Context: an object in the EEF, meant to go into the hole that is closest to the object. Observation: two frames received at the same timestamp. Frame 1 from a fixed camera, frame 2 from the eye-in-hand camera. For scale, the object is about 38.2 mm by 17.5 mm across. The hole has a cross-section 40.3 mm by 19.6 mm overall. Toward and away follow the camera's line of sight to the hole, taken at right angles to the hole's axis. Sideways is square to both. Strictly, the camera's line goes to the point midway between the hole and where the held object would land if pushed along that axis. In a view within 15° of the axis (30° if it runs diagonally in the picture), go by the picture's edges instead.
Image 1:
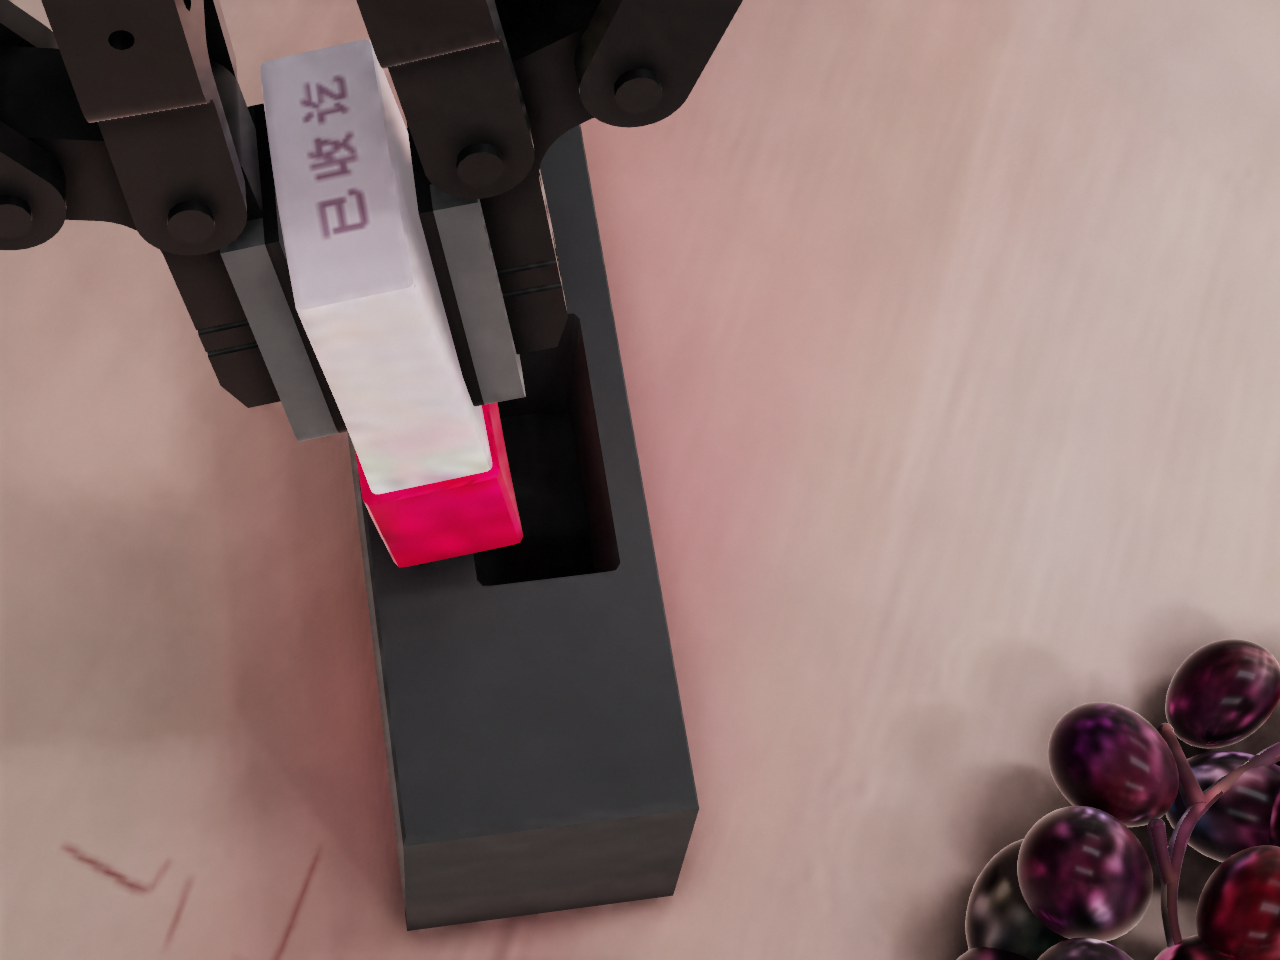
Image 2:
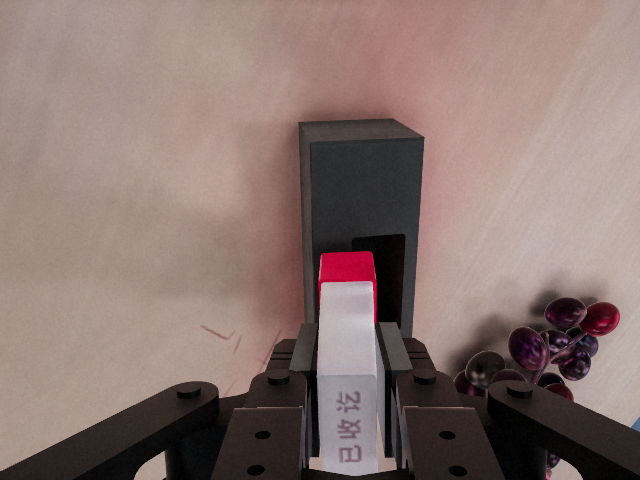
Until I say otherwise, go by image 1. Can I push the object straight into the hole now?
No. Swing the object's rear end 10° right, pivoting on its leading end. Shift the object 12 mm right and 3 mm farther from the camera. Then slide it straight in.
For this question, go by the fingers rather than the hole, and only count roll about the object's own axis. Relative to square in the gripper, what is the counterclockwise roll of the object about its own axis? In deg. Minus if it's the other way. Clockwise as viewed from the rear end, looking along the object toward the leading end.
1
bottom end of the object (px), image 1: (438, 430)
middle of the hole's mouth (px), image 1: (529, 445)
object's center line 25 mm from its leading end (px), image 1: (403, 342)
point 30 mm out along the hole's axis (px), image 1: (537, 341)
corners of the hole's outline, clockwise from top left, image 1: (441, 326), (578, 312), (621, 570), (477, 587)
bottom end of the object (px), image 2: (347, 301)
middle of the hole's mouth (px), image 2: (377, 285)
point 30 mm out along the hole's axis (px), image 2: (399, 329)
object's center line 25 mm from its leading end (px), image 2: (348, 340)
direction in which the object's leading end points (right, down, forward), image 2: [0.04, -0.37, 0.93]
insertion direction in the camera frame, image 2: [-0.13, -0.37, 0.92]
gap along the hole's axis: 9 mm
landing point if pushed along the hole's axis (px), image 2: (343, 289)
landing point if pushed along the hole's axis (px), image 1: (438, 459)
